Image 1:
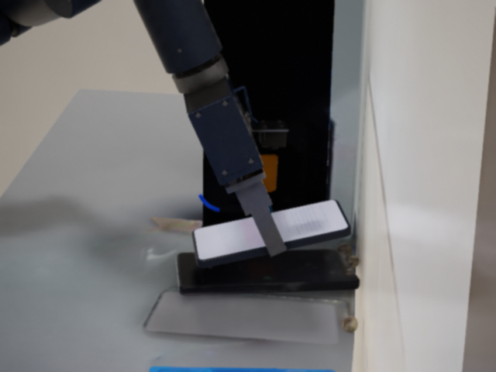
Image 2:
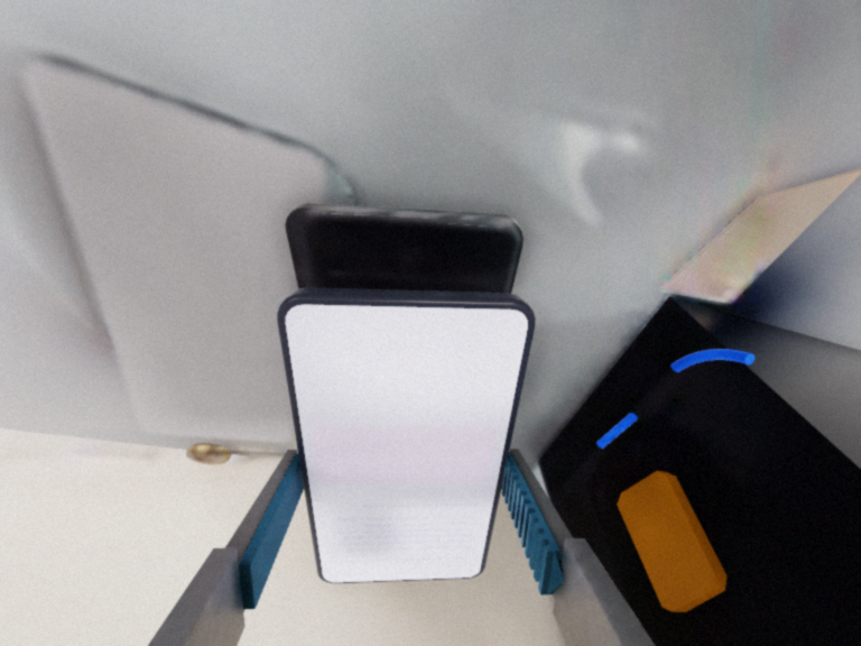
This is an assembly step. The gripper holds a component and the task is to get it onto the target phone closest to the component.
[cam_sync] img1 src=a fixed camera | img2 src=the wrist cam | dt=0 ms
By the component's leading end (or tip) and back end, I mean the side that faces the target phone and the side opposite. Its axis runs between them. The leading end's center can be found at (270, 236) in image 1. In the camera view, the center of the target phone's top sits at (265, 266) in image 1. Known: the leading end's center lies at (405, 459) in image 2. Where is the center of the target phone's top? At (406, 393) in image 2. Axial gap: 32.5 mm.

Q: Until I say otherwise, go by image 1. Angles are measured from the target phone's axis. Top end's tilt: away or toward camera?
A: toward

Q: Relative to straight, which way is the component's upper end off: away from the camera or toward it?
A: Its upper end is off toward the camera.

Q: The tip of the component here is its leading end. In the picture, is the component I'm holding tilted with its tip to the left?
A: No

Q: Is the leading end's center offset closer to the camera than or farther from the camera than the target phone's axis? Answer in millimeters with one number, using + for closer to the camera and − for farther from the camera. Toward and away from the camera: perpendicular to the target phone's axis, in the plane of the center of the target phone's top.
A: -1
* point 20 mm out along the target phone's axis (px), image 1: (266, 248)
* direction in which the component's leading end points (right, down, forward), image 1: [0.18, 0.91, 0.37]
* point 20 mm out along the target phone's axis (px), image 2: (405, 428)
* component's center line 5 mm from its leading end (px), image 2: (405, 469)
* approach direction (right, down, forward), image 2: [-0.05, -0.61, 0.79]
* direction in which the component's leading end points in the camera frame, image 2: [-0.06, -0.44, 0.90]
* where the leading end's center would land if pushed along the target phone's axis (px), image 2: (406, 398)
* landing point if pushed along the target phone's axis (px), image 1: (269, 266)

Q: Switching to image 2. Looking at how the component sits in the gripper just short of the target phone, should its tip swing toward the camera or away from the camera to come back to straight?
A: Its tip should swing 12° toward the camera.
